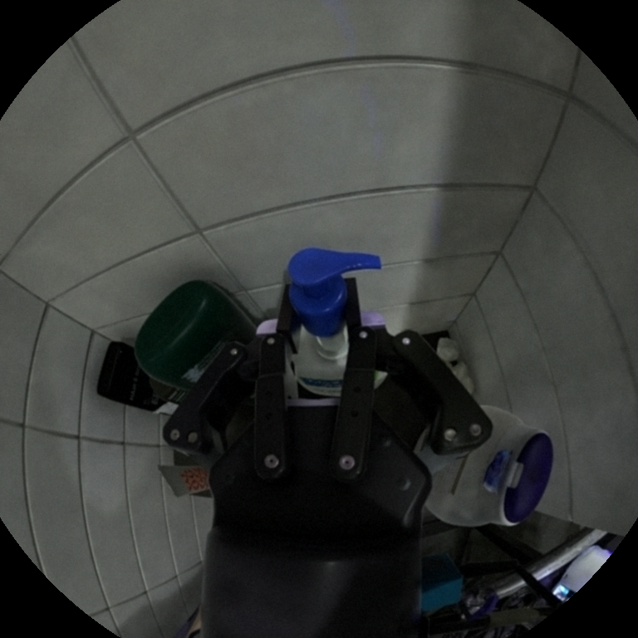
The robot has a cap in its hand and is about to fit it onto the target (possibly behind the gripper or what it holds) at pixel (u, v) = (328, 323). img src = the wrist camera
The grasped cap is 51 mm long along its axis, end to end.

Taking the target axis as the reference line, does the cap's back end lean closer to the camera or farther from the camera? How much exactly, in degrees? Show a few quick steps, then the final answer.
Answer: If it were straight, the cap would be seen about 27° from end-on
It's seen about 26° from end-on
Its back end leans 27 - 26 = 1° closer to the camera, so its lower end points farther from the camera
=> 1 deg closer
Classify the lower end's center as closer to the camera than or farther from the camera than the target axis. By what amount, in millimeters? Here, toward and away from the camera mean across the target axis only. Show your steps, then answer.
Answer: Lower end at (324, 314), target at (328, 323)
Gap along the axis ≈ 25.2 mm
Pushed straight on, it lands at (329, 329)
Its miss has a component of 6.7 px closer to the camera
Scale that way ≈ 1.3 px/mm
Offset = 6.7 / 1.3 = 5.2 mm
=> 5.2 mm closer
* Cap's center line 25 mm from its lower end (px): (318, 293)
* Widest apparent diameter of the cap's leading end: 49 px
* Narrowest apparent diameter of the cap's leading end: 45 px
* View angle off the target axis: 25 deg
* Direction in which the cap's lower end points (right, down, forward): [0.15, 0.41, 0.90]
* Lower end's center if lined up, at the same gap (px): (323, 306)
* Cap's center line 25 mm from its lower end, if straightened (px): (317, 293)
